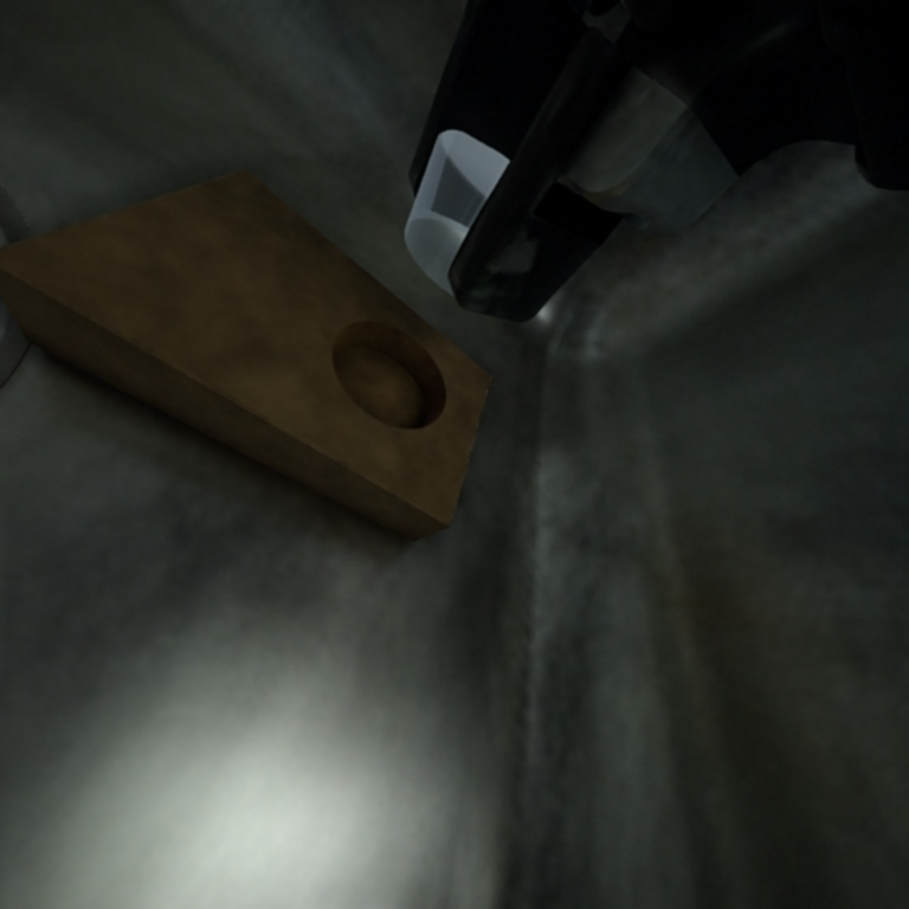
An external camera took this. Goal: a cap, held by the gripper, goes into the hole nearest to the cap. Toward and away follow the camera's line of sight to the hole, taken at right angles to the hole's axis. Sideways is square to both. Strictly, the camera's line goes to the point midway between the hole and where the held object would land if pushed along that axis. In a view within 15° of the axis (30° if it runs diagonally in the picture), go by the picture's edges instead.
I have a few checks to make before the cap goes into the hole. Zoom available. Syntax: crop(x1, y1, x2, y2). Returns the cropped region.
crop(180, 160, 580, 560)
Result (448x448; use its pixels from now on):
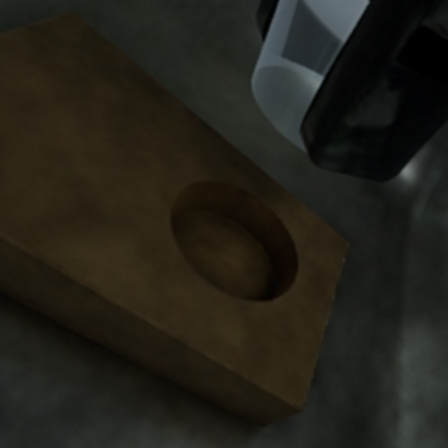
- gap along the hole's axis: 22 mm
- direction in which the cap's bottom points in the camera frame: [-0.47, 0.44, 0.76]

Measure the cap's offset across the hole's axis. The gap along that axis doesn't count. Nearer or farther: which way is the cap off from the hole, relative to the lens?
Farther

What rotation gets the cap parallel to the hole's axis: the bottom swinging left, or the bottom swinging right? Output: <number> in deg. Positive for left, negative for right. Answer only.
8

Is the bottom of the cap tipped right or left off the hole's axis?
right
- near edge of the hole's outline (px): [208, 282]
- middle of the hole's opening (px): [241, 239]
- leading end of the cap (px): [316, 115]
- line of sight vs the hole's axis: 47°
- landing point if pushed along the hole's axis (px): [265, 185]
